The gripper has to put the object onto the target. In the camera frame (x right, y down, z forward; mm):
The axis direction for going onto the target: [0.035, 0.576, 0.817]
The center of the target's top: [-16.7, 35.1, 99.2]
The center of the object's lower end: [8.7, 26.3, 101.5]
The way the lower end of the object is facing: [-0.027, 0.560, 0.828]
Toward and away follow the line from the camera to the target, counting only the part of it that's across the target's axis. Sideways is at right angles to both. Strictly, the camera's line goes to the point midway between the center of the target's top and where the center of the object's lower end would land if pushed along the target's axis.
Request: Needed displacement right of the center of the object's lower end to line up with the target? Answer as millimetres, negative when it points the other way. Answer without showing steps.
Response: -26.7

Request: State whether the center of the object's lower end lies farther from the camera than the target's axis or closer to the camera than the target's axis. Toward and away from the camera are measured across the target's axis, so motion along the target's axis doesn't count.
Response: Farther

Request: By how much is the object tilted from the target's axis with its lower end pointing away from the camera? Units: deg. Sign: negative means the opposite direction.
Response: 2

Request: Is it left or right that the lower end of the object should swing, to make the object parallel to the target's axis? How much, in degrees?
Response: Right, 3°
